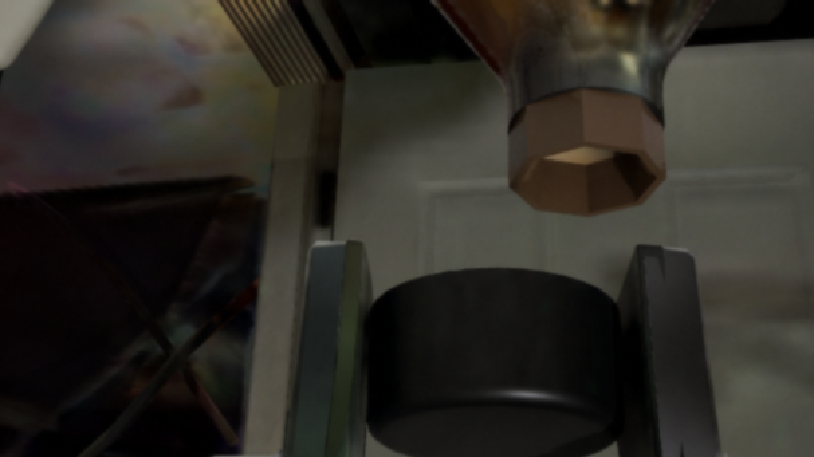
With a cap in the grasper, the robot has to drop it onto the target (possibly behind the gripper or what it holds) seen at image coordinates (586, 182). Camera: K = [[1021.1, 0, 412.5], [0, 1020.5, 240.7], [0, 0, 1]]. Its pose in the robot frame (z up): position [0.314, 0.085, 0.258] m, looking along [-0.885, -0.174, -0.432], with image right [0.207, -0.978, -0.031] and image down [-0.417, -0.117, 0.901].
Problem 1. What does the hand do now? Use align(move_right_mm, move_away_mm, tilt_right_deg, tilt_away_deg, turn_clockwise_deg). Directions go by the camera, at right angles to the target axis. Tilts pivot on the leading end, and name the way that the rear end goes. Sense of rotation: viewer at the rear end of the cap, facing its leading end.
align(13.6, 29.8, 0, 1, 0)
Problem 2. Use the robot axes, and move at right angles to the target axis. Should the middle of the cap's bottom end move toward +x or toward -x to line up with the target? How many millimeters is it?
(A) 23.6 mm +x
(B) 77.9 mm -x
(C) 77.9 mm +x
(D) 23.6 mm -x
D
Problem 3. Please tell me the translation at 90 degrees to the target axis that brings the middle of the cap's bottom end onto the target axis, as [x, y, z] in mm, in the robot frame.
[-23.6, -22.7, 0.0]
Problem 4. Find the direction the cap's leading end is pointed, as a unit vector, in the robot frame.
[-0.01, 0.00, -1.00]
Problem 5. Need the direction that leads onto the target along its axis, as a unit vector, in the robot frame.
[0.00, 0.00, -1.00]
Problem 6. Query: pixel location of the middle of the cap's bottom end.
(493, 317)
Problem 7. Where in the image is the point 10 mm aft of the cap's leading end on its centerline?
(493, 394)
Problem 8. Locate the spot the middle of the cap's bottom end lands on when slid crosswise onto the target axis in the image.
(596, 388)
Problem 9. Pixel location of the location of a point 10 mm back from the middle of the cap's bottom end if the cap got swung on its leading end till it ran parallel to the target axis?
(493, 395)
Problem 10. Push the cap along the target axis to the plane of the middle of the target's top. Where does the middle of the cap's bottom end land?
(492, 82)
